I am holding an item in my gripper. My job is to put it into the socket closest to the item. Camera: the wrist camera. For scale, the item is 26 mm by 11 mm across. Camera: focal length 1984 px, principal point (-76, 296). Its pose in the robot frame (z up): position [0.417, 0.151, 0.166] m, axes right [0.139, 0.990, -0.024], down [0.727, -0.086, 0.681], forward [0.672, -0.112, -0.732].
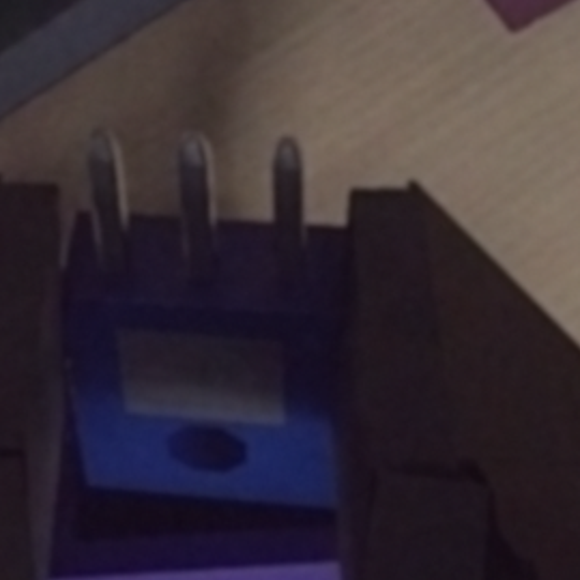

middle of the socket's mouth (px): (215, 474)
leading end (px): (216, 454)
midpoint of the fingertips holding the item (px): (199, 310)
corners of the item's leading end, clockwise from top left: (102, 401), (347, 421), (338, 510), (86, 486)
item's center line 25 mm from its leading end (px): (206, 306)
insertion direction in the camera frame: [0.12, 0.73, 0.67]
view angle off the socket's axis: 42°
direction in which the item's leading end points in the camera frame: [0.15, 0.62, 0.77]

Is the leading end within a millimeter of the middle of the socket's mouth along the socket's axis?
yes
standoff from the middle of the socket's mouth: 1 mm
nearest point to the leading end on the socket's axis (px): (215, 468)
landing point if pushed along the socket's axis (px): (216, 460)

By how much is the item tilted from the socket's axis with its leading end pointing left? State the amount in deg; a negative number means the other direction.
-1

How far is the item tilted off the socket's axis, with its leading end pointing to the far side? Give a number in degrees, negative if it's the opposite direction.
8

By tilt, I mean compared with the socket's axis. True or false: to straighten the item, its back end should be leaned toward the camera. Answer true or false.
false

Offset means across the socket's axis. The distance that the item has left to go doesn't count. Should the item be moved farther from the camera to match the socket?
No

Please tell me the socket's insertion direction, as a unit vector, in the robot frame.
[1.00, -0.01, 0.00]

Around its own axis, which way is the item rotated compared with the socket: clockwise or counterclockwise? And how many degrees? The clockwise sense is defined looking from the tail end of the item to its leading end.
12° clockwise

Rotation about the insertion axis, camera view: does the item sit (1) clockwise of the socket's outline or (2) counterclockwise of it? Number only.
1

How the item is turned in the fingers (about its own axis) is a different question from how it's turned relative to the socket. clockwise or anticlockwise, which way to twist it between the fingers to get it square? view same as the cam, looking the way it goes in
anticlockwise

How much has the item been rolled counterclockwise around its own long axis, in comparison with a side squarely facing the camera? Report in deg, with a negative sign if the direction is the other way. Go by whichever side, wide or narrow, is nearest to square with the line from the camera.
-10
